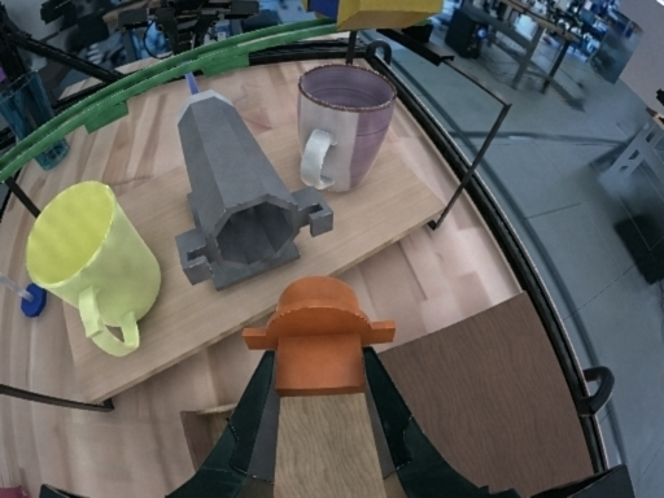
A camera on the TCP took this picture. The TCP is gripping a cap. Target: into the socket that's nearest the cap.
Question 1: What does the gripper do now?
Swing the cap's back end 22° right and 19° to the far side, pivoting on its leading end. Move the cap 11.8 mm left and 15.9 mm to the near side. Then push it straight in.
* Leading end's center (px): (318, 302)
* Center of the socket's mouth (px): (256, 235)
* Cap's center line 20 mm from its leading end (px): (319, 337)
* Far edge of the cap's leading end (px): (324, 324)
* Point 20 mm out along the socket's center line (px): (270, 265)
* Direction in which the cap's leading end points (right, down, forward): [-0.05, -0.63, 0.78]
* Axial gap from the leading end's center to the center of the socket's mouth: 40.5 mm
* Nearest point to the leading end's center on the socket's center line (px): (287, 301)
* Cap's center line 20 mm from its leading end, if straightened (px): (338, 337)
